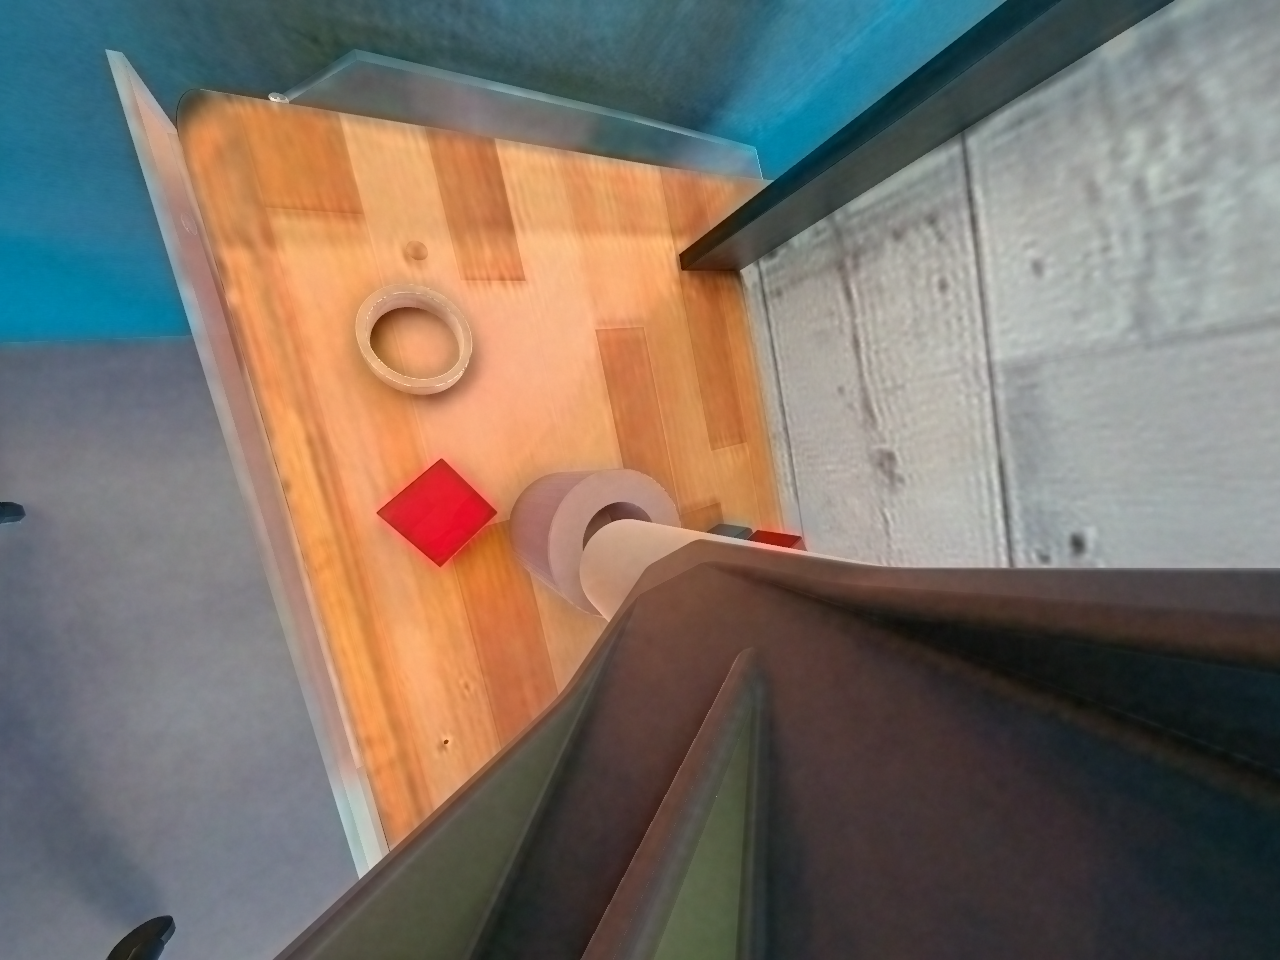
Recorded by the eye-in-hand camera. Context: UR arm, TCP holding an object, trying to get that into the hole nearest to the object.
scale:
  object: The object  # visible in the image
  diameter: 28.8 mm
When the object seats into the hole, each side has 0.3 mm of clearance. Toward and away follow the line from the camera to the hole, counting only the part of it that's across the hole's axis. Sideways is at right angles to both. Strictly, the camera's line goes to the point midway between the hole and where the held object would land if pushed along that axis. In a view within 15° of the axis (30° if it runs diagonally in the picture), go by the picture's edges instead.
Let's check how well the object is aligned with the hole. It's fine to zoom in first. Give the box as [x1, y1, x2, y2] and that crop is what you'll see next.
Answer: [480, 460, 710, 690]
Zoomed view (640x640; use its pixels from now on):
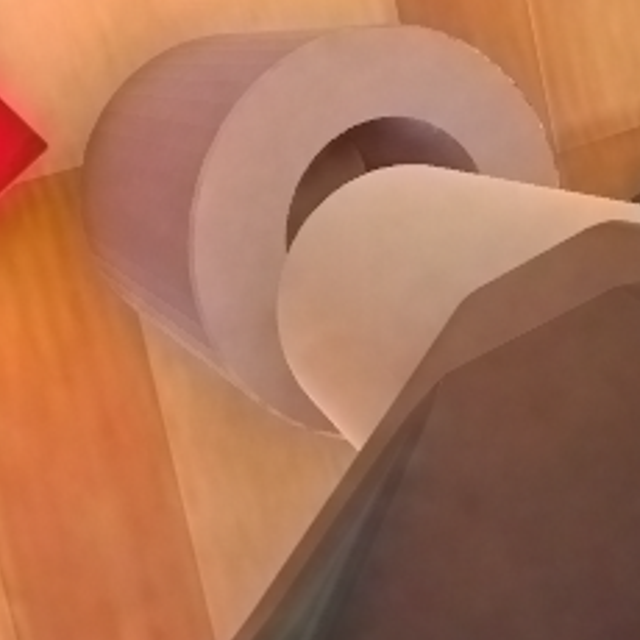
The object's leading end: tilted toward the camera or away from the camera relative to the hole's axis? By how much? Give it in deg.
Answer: 9° away
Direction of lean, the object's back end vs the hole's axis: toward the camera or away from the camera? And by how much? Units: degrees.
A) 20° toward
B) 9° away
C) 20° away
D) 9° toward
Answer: D
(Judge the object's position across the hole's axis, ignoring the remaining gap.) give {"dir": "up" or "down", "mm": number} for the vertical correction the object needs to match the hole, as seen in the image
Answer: {"dir": "up", "mm": 6.9}
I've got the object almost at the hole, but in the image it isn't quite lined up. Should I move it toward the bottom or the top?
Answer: top
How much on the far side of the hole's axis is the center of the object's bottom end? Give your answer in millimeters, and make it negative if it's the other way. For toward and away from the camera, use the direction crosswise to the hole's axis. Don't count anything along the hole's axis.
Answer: -7.6
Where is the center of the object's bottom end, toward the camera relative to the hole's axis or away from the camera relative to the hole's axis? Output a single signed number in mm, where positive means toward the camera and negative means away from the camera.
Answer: 7.6
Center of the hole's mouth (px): (393, 230)
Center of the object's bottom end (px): (407, 297)
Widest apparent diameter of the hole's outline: 231 px
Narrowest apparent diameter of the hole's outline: 202 px
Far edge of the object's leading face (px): (522, 336)
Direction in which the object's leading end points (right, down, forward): [-0.34, 0.03, 0.94]
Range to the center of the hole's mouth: 15.0 cm
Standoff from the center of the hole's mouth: 22.6 mm
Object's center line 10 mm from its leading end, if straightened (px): (452, 315)
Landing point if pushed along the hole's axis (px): (324, 265)
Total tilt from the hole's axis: 9°
